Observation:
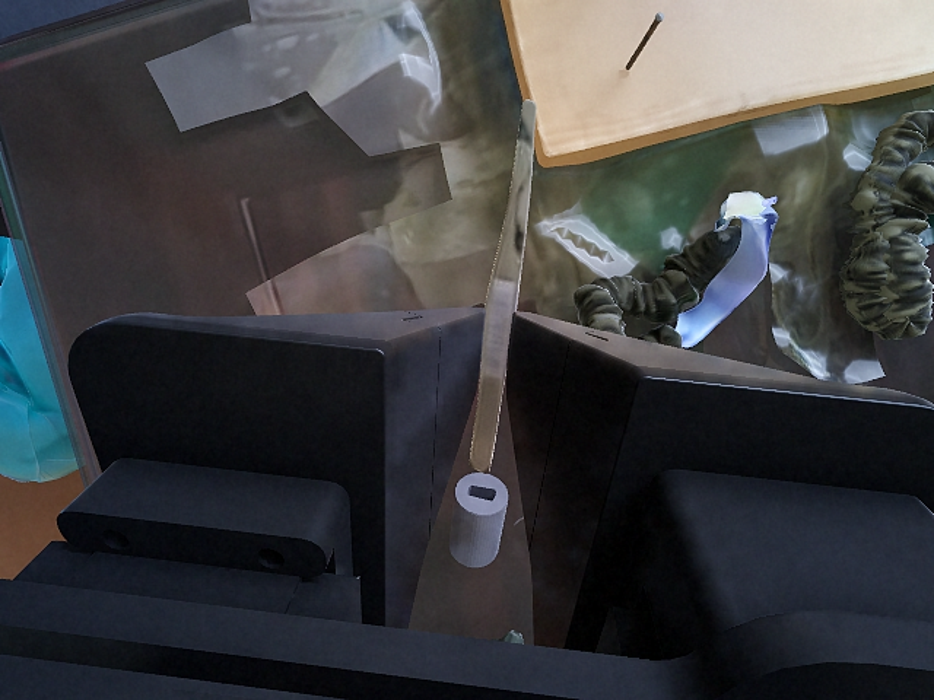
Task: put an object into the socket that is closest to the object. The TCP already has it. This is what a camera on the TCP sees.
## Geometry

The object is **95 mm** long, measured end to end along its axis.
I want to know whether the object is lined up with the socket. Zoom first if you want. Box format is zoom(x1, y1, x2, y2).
zoom(350, 350, 580, 580)
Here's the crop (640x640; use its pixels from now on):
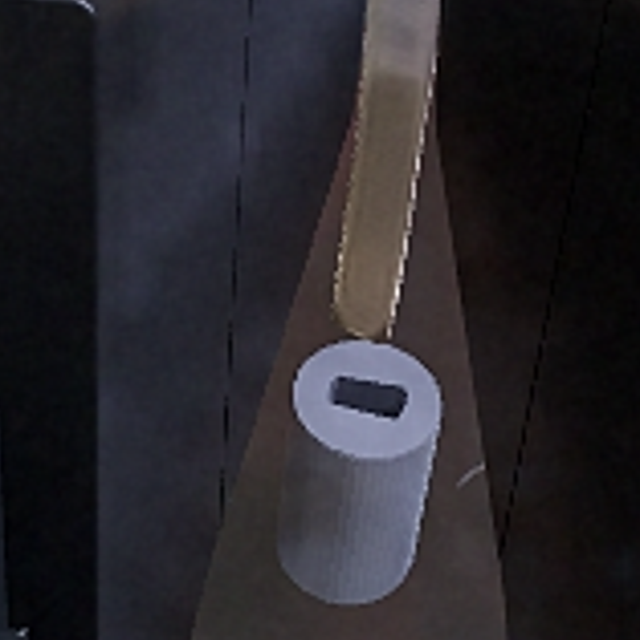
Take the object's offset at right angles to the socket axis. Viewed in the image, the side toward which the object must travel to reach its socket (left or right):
Right
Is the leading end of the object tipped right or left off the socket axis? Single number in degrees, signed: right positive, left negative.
0
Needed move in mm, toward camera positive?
-7.6 mm
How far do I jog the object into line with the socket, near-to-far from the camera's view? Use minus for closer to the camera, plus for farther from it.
+7.6 mm
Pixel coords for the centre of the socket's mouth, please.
(367, 396)
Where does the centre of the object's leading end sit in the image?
(361, 338)
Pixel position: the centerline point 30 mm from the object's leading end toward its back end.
(393, 106)
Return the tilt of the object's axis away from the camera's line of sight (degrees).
43°
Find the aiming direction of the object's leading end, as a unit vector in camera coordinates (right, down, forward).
[-0.08, 0.83, 0.55]
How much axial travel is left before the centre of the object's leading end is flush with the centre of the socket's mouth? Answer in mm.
17.3 mm
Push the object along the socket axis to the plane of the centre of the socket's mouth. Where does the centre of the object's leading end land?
(345, 448)
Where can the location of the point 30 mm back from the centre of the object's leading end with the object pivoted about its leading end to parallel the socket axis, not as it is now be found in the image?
(394, 106)
